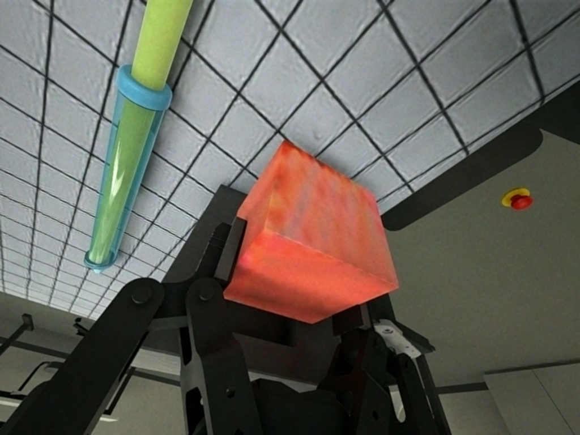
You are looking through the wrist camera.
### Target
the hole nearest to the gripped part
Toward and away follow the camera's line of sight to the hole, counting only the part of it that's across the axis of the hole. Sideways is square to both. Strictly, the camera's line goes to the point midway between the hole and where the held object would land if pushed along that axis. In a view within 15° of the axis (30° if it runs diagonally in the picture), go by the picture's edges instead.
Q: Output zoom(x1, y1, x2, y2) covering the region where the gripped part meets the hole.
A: zoom(160, 90, 470, 400)
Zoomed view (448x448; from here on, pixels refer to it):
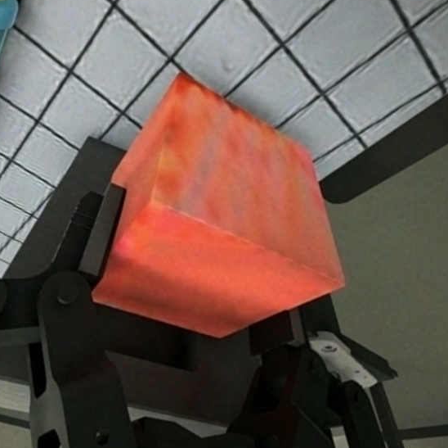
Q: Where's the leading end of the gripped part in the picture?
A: (162, 249)
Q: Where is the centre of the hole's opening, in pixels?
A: (135, 274)
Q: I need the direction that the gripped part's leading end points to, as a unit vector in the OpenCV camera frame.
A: [-0.51, 0.58, 0.64]
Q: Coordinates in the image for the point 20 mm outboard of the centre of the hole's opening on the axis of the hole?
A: (148, 252)
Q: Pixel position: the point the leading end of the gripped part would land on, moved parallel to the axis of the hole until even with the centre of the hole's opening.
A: (155, 260)
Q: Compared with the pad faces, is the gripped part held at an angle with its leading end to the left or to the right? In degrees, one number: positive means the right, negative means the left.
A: -1
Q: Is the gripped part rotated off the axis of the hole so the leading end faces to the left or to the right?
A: Left
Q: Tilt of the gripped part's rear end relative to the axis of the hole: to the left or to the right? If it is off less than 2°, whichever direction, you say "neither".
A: Right
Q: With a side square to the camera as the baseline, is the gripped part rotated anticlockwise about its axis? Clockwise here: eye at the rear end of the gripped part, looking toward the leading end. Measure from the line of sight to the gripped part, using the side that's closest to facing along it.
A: Yes
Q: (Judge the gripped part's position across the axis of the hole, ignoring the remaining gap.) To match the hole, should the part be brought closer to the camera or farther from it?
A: Closer
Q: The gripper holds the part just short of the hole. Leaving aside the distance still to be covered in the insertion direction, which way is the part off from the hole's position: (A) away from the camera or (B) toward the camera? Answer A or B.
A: A
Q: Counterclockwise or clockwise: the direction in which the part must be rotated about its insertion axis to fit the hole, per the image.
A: clockwise
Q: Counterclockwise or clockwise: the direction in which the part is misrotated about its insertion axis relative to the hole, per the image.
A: counterclockwise
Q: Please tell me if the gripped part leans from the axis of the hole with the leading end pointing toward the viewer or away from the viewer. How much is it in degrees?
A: 1° away
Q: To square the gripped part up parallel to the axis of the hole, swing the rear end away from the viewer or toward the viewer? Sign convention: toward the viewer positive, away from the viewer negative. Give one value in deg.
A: -1
